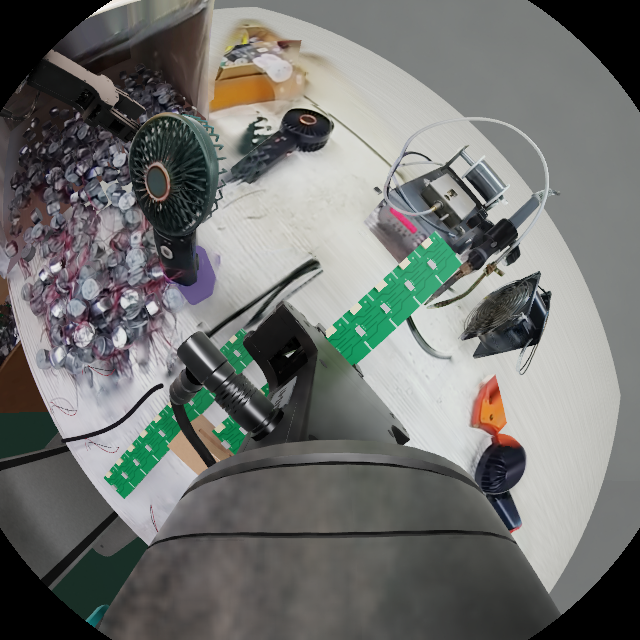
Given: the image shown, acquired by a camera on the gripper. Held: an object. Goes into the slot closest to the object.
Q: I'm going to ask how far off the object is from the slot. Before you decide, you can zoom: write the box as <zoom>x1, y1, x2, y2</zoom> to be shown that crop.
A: <zoom>150, 400, 250, 500</zoom>
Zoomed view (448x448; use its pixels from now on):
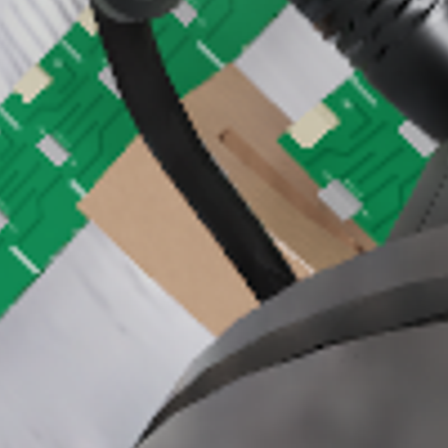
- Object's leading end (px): (334, 204)
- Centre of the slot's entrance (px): (293, 197)
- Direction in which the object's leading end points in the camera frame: [-0.74, 0.67, 0.08]
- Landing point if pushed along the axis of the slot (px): (323, 215)
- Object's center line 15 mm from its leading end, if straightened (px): (386, 151)
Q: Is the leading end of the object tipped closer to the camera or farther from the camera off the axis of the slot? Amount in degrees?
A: Farther, 12°
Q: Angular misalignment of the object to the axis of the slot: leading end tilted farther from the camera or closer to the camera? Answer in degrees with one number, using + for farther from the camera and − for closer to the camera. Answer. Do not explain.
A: +12
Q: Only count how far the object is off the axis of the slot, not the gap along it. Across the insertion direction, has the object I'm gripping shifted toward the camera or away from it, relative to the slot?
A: It has shifted away from the camera.
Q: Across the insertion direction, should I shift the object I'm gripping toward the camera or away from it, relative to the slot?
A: I should shift it toward the camera.
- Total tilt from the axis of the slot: 13°
